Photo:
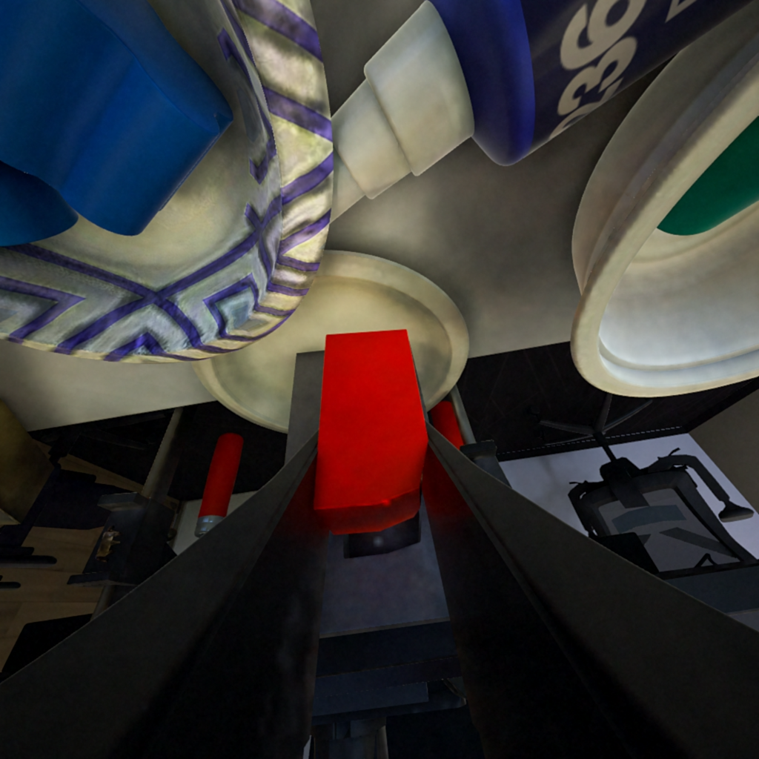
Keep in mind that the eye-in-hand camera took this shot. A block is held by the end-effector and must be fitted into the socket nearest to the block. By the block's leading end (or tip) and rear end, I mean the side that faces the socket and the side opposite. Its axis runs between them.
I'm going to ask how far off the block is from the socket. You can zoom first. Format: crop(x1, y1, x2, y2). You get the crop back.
crop(240, 370, 520, 650)
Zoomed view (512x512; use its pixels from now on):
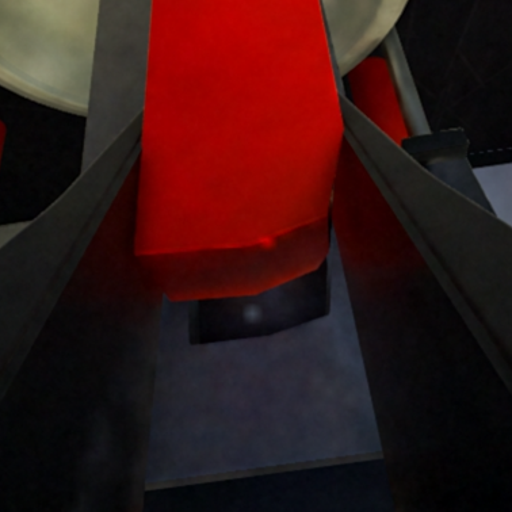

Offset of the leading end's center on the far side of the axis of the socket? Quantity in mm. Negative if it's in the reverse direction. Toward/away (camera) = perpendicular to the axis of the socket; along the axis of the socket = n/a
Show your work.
Leading end at (245, 134), socket at (253, 183)
Gap along the axis ≈ 22.0 mm
Pushed straight in, it lands at (251, 176)
Its miss has a component of 7.8 px away from the camera
Scale that way ≈ 4.15 px/mm
Offset = 7.8 / 4.15 = 1.9 mm
Answer: 1.9

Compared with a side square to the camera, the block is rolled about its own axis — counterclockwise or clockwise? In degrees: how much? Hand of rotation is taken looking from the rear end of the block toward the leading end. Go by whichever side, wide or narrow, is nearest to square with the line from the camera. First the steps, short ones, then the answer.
Across its leading end, its midline runs from (174, 140) to (317, 128)
Square to the camera, that would run from (174, 142) to (316, 126)
So it's rolled about 2° clockwise
Answer: clockwise, 2°

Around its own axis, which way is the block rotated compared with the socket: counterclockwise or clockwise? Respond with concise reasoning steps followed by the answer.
Across its leading end, its midline runs from (174, 140) to (317, 128)
Matched to the socket, that would run from (174, 142) to (316, 126)
So it's rolled about 2° clockwise
Answer: clockwise

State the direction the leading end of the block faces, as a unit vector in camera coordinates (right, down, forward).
[0.03, 0.63, 0.78]

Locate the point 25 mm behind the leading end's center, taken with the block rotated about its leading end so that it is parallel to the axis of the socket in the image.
(237, 66)

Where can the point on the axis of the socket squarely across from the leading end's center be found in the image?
(248, 142)
